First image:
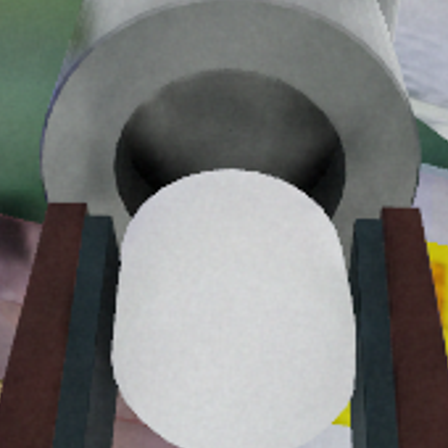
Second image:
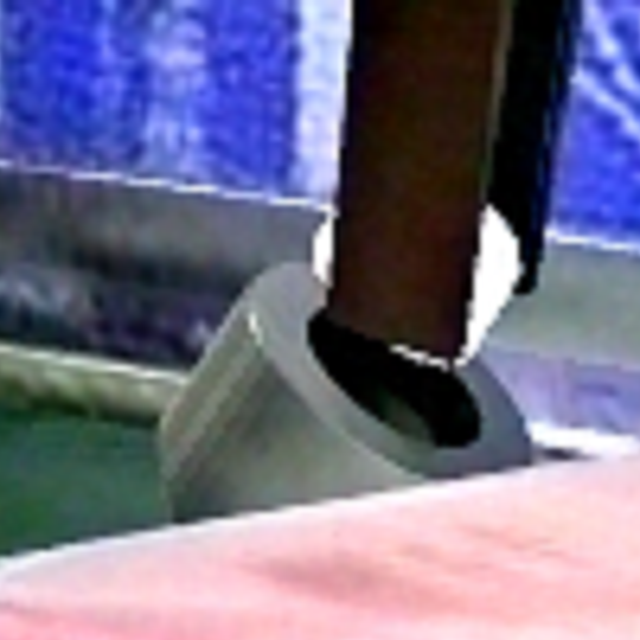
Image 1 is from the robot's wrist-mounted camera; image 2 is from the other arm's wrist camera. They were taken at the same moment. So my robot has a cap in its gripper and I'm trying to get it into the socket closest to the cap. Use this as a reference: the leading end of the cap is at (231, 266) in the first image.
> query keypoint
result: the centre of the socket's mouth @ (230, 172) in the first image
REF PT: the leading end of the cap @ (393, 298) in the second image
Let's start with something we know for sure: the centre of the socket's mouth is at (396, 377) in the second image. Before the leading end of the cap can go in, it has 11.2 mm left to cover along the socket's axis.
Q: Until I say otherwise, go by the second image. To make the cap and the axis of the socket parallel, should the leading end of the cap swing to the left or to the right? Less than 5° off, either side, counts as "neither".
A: neither
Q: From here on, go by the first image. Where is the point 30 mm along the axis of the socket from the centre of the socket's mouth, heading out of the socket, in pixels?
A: (229, 321)
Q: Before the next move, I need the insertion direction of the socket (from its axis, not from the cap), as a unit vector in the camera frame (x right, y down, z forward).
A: [0.00, -0.43, 0.90]
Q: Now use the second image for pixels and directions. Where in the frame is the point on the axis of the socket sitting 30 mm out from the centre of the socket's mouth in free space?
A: (488, 242)
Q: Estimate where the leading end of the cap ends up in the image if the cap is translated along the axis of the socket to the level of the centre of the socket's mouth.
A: (359, 348)
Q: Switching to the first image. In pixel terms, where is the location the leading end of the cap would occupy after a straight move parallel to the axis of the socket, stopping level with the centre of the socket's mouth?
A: (231, 215)
